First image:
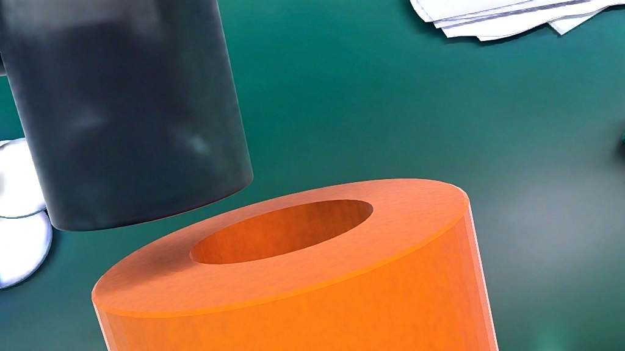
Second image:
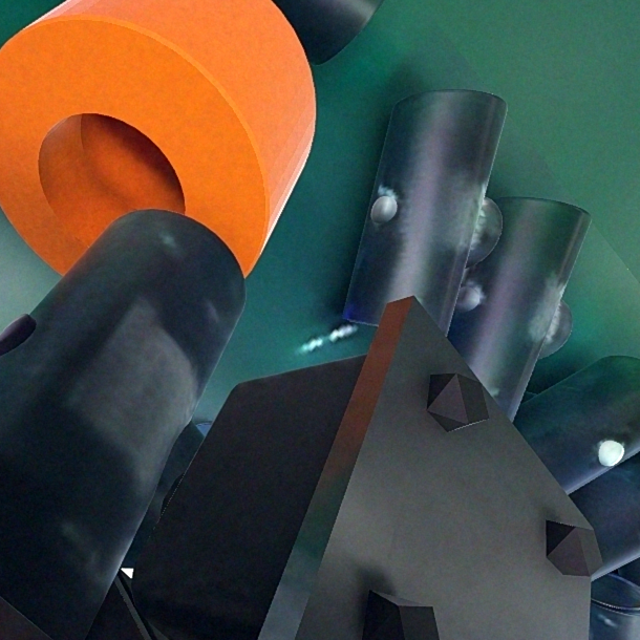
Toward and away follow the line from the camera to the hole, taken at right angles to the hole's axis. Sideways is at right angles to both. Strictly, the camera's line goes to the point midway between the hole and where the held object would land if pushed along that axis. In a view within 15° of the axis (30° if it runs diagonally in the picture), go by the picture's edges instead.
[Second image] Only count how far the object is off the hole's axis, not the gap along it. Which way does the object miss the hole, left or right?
right
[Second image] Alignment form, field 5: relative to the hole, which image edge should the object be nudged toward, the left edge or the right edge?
Left edge
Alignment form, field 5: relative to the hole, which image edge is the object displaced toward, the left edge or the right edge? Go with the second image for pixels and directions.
Right edge
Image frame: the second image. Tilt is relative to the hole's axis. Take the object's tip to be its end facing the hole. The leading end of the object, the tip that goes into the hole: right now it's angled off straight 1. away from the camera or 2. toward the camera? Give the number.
1
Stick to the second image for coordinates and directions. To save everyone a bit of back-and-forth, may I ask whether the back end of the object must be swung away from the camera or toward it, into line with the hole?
Away
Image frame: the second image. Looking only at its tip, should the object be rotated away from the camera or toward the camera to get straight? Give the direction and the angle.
Toward the camera, 4°
